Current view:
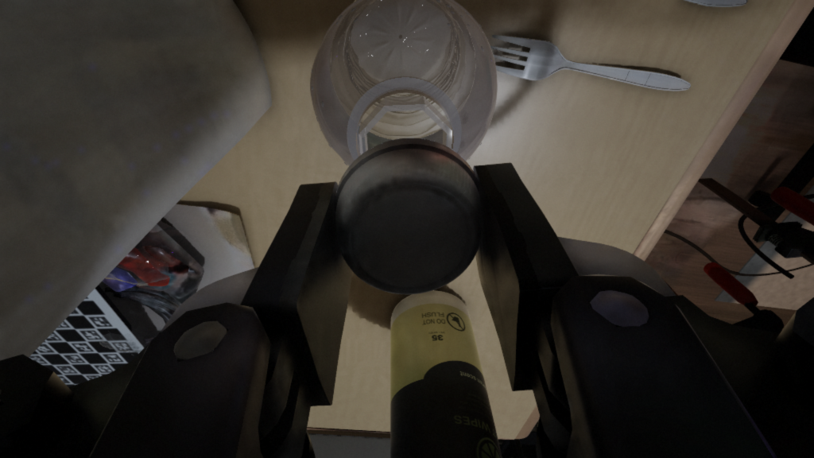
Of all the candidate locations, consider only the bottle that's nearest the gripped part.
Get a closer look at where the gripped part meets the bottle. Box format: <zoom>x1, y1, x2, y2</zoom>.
<zoom>290, 60, 560, 330</zoom>
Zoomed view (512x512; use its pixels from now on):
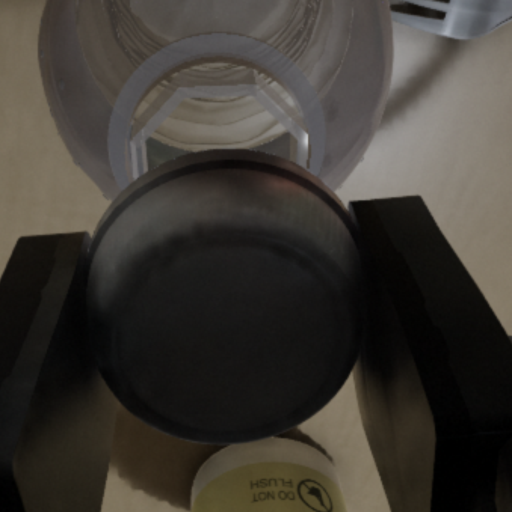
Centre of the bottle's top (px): (219,173)
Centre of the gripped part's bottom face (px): (224,284)
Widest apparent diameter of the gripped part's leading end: 280 px
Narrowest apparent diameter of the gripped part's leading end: 245 px
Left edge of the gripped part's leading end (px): (82,294)
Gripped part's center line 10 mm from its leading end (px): (228,337)
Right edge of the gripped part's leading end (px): (365,275)
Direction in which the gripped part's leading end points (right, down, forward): [-0.04, -0.54, 0.84]
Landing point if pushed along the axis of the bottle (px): (218,189)
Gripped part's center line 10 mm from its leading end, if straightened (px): (227,340)
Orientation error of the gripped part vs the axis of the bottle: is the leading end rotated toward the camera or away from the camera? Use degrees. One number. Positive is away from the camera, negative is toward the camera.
2
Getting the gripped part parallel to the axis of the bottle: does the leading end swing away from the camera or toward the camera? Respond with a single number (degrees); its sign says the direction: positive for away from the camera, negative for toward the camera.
-2
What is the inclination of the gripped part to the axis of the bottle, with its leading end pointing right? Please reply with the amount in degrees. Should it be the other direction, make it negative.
-1
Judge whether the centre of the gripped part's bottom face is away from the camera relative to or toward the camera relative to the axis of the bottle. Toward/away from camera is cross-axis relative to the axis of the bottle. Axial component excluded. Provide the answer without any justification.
Away
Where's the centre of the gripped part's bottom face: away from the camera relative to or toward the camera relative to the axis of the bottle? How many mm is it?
Away, 2.3 mm
